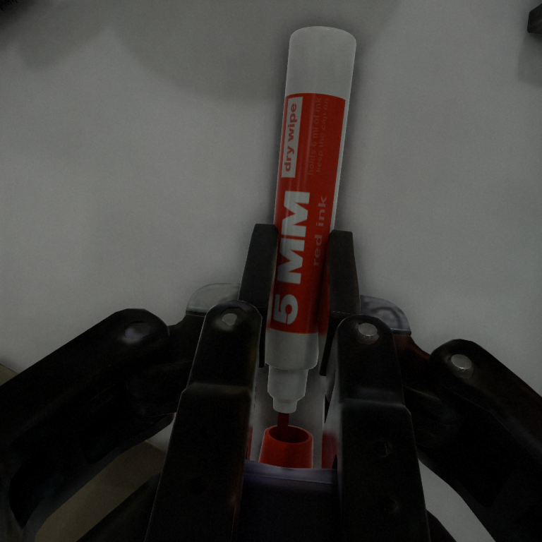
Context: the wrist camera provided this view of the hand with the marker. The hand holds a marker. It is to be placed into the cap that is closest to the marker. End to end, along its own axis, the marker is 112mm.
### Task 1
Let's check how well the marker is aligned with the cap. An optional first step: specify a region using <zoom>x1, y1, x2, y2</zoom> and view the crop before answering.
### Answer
<zoom>240, 310, 410, 480</zoom>
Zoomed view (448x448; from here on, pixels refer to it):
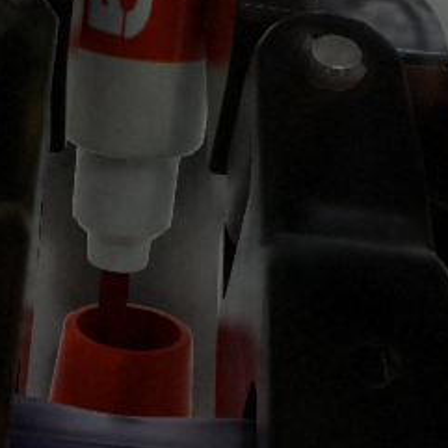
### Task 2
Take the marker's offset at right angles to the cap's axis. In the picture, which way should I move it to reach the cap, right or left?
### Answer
right
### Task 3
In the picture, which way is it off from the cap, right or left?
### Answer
left
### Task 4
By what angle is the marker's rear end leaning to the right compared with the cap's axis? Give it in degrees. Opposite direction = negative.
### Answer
0
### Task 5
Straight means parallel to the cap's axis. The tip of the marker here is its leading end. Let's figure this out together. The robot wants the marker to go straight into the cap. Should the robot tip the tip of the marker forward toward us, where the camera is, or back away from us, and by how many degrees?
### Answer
Forward toward us, 2 degrees.
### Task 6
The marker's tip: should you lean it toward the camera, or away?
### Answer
toward
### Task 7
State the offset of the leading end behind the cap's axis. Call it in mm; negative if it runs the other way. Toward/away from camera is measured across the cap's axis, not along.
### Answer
-1.6
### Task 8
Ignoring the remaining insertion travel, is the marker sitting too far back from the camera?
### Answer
No.
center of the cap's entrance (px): (128, 327)
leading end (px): (111, 311)
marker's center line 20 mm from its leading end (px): (129, 140)
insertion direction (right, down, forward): [-0.10, 0.99, 0.08]
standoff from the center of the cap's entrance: 2.3 mm
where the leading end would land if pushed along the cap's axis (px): (109, 331)
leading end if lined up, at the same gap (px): (130, 308)
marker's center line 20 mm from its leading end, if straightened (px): (129, 138)
